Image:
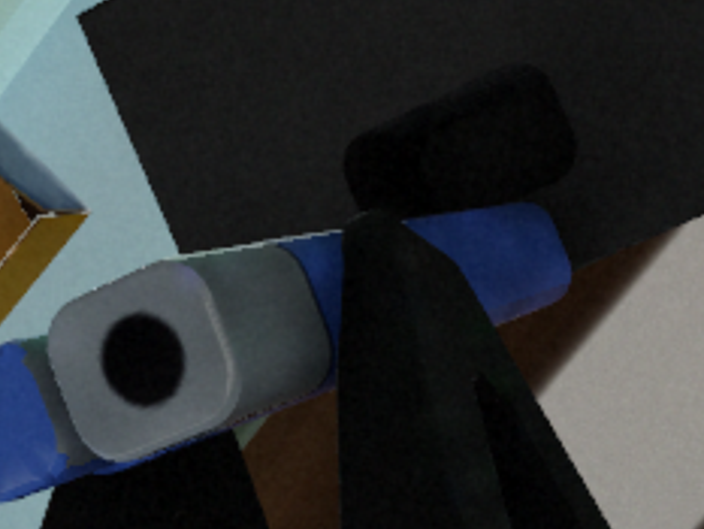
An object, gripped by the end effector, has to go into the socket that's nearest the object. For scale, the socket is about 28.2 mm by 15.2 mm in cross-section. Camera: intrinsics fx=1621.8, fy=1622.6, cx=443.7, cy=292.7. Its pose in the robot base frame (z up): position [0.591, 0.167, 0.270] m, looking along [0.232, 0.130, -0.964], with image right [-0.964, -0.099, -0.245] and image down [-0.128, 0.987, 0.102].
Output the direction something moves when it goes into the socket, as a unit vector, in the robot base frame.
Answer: [0.00, 0.00, -1.00]
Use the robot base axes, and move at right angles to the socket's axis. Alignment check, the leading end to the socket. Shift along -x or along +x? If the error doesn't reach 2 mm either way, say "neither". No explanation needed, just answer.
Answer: +x
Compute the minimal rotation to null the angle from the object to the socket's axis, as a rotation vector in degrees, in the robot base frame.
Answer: [0, -5, 0]
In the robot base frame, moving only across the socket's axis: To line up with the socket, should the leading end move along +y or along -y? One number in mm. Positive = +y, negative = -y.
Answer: -13.5
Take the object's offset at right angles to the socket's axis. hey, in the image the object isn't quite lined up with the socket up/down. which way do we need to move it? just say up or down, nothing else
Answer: up
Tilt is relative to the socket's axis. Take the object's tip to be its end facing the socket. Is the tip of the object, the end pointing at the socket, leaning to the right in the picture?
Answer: Yes
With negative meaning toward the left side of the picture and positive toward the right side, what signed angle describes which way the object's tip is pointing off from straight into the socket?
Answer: +5°
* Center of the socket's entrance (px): [457, 157]
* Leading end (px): [465, 282]
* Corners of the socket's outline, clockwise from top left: [331, 147], [537, 49], [588, 167], [380, 260]
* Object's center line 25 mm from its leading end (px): [384, 304]
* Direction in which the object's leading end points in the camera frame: [0.33, -0.10, 0.94]
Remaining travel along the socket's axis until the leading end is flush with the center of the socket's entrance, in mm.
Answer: Hard to tell when looking along the axis: about 0 to 21 mm. A look from the side would settle it.
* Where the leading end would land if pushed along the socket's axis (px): [487, 273]
